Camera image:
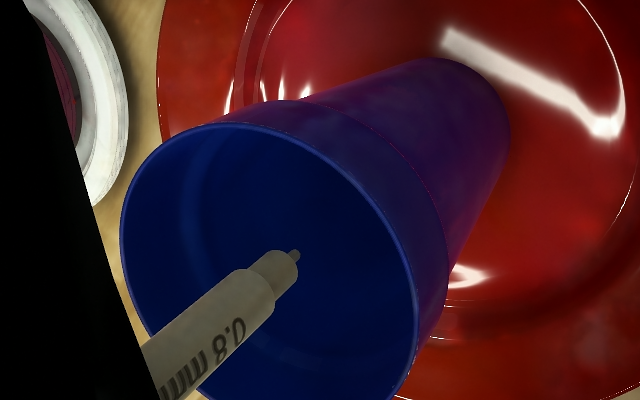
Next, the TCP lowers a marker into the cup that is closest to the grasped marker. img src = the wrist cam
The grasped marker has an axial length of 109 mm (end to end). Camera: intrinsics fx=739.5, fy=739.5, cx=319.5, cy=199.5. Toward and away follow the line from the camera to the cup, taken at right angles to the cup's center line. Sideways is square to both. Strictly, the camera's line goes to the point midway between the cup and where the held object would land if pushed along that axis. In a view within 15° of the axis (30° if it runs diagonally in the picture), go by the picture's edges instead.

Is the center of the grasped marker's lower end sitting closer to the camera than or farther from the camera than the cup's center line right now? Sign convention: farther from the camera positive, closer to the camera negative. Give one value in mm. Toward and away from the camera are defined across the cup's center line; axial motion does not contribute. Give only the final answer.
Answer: -27.8
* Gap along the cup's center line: 12.9 mm
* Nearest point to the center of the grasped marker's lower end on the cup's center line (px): [229, 311]
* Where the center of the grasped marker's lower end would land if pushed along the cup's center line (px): [322, 230]
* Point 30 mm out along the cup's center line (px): [188, 347]
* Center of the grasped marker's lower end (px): [297, 252]
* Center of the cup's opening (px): [256, 288]
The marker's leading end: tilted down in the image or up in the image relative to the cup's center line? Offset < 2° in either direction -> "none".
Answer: none
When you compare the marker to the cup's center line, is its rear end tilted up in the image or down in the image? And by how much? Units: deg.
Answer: 0.5° down
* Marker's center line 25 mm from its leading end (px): [238, 305]
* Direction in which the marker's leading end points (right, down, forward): [0.43, -0.35, 0.83]
